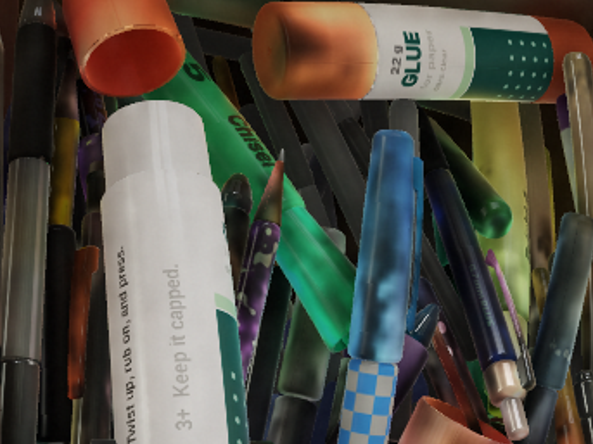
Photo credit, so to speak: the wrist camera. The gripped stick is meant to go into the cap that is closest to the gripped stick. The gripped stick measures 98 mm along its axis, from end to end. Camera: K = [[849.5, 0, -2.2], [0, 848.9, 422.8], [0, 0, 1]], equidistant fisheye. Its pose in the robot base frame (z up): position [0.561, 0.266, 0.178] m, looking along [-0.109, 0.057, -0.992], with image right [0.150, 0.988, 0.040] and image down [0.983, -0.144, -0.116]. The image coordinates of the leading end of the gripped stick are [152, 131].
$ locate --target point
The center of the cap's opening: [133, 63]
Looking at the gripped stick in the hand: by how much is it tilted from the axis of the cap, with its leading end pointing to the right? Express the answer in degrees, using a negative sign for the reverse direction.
9
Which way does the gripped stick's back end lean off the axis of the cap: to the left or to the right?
Left
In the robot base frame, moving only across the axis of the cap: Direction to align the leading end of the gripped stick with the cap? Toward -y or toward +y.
+y
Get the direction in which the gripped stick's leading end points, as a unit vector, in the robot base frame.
[-0.97, 0.15, -0.18]
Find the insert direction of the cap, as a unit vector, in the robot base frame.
[-0.97, 0.00, -0.22]
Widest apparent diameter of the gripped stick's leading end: 102 px
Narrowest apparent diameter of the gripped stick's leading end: 59 px
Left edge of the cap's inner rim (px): [86, 77]
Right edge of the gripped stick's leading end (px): [203, 123]
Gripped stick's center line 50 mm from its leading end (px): [173, 330]
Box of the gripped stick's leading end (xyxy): [102, 100, 203, 159]
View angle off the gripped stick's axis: 54 deg
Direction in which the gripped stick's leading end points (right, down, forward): [-0.01, -0.96, 0.29]
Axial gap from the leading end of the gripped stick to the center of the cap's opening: 22 mm
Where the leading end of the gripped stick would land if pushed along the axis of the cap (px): [130, 63]
